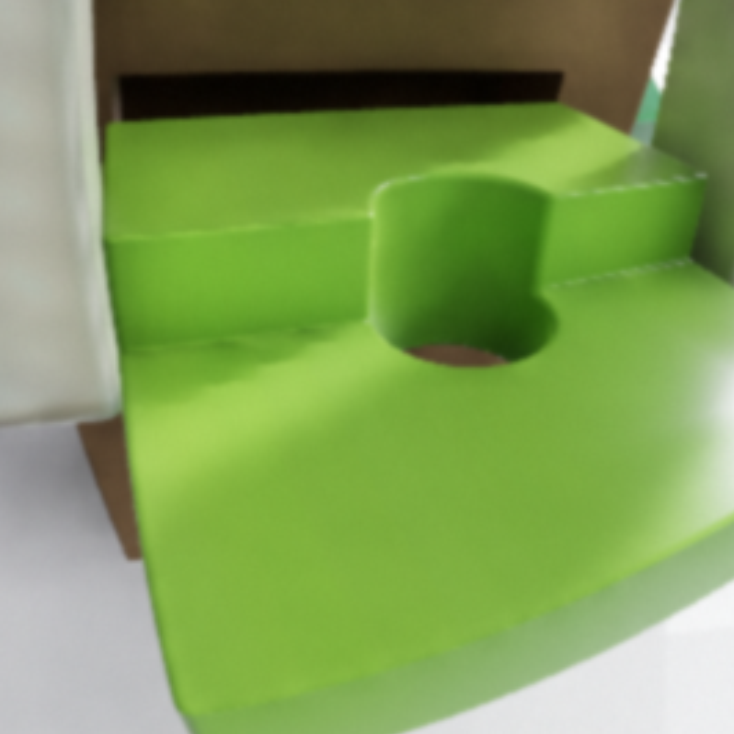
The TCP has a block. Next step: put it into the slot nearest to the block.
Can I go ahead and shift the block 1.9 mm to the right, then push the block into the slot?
Not yet. Swing the block's tail end 8.0 deg to the left and 10.5 deg away from the viewer, pivoting on its leading end. Then make that move, and push it straight in.
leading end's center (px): [353, 185]
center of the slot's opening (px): [349, 144]
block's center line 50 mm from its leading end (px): [592, 450]
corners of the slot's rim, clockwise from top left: [110, 75], [565, 71], [529, 195], [122, 224]
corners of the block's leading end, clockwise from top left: [105, 121], [560, 101], [541, 231], [120, 281]
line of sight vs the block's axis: 28.9 deg
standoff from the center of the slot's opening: 7.5 mm
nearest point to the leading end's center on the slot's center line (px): [364, 175]
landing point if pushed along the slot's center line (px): [338, 153]
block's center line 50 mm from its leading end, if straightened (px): [530, 547]
